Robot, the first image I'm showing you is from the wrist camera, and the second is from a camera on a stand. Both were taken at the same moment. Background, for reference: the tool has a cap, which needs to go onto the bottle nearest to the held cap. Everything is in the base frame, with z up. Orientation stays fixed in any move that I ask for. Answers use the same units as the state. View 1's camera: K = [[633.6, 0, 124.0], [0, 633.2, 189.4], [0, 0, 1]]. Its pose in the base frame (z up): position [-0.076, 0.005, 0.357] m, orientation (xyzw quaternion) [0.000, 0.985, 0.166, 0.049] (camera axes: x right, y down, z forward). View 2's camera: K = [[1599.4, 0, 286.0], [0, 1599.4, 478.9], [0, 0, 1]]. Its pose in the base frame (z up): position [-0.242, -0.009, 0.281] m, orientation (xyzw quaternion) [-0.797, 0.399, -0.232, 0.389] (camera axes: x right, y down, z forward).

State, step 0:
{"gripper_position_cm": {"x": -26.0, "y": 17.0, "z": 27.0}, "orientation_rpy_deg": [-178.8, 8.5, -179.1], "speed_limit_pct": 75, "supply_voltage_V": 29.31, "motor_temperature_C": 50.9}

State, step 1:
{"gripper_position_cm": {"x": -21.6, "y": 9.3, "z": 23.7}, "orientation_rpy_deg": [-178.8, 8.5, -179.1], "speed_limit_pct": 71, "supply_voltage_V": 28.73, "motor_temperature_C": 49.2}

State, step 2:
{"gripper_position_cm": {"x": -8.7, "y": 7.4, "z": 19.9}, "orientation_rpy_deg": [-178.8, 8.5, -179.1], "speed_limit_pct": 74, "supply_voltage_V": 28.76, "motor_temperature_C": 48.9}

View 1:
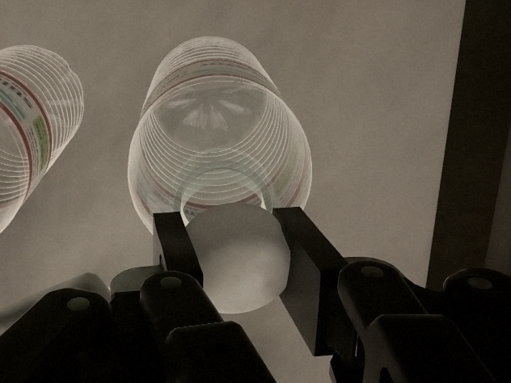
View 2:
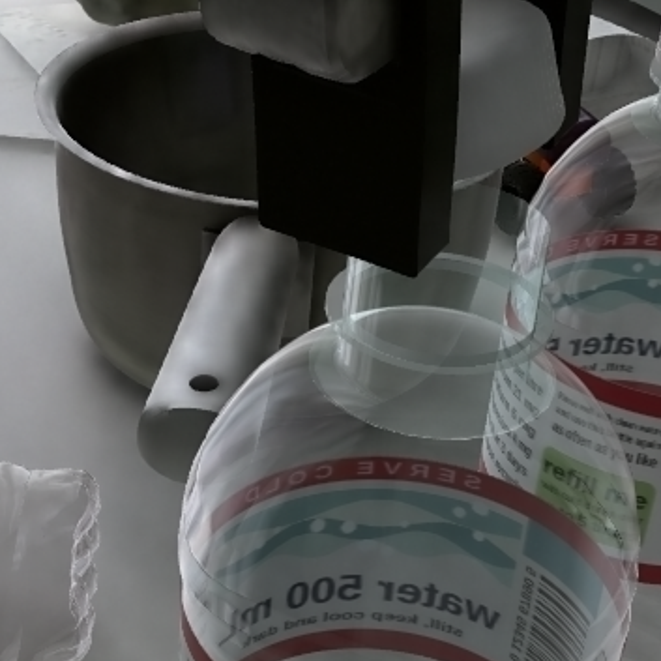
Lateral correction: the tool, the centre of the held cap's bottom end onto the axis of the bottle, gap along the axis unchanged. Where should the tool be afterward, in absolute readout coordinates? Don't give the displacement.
{"x": -8.6, "y": 7.2, "z": 19.9}

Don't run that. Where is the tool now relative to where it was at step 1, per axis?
{"x": 12.9, "y": -1.9, "z": -3.8}

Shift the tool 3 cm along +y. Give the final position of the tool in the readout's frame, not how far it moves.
{"x": -8.7, "y": 10.4, "z": 19.9}
